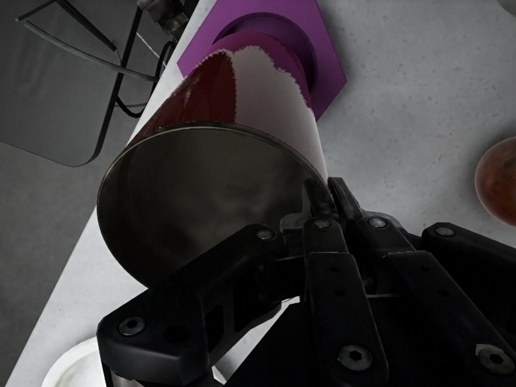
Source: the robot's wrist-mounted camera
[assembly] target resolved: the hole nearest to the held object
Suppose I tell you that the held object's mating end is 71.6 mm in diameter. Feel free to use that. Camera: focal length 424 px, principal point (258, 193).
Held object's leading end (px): (251, 86)
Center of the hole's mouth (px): (262, 72)
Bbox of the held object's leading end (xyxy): [197, 30, 305, 135]
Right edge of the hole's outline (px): (318, 72)
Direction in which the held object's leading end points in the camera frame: [0.08, -0.58, 0.81]
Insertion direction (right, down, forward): [0.02, -0.25, 0.97]
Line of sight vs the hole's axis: 2°
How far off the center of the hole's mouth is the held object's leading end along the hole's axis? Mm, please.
Can't tell exactly when looking along the axis: about 0 to 19 mm. A look from the side would settle it.
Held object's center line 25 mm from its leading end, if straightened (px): (249, 87)
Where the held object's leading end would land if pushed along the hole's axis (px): (252, 86)
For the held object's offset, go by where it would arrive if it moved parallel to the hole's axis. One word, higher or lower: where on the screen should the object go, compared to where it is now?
higher
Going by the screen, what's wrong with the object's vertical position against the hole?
It's low
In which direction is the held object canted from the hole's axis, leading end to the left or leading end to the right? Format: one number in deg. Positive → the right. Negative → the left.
3
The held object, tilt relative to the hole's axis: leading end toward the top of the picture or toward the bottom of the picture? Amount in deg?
21° up
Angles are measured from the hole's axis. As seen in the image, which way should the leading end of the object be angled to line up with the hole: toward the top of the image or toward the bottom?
bottom
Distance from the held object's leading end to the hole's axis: 11.3 mm
